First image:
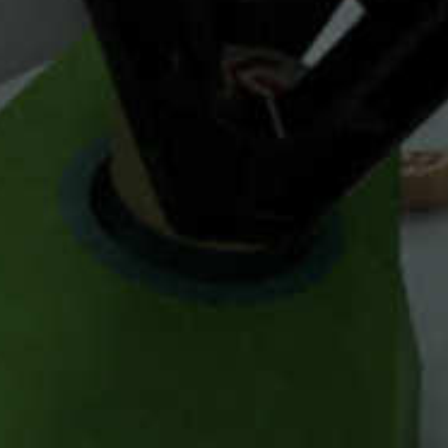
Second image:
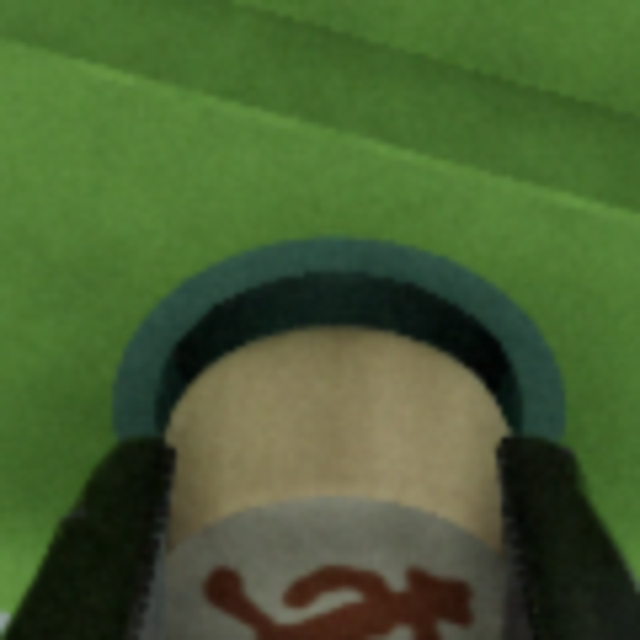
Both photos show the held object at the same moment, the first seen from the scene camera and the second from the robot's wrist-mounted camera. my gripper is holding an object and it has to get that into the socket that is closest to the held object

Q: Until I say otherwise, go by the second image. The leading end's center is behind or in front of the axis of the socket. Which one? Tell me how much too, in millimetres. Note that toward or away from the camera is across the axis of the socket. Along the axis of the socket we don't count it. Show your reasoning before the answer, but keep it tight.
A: The second image: leading end at x=337, y=442, socket at x=339, y=418
The first image: leading end at x=221, y=183, socket at x=209, y=201
Let g be the gap along the axis, d the offset away from the second image's camera, and s the offset to the right in the second image
s ≈ 0.0 mm
In the second image it looks 1.5 mm out along the axis: 0.76 g + 0.65 d = 1.5
In the first image it looks 0.9 mm across the axis (right is positive): -0.98 d + 0.18 s = 0.9
Solving: g = 2.8 mm, d = -0.9 mm
=> 0.9 mm in front

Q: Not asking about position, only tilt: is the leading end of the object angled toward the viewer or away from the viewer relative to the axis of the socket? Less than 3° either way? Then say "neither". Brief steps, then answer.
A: If it were straight, the object would be seen about 50° from end-on
It's seen about 54° from end-on
Its rear end leans 54 - 50 = 4° away from the viewer, so its leading end points toward the viewer
=> toward
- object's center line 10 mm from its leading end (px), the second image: x=334, y=588
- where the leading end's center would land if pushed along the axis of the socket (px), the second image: x=339, y=408
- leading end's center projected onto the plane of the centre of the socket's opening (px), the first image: x=217, y=202

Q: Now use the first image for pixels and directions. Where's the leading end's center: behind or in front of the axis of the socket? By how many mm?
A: 0.2 mm behind
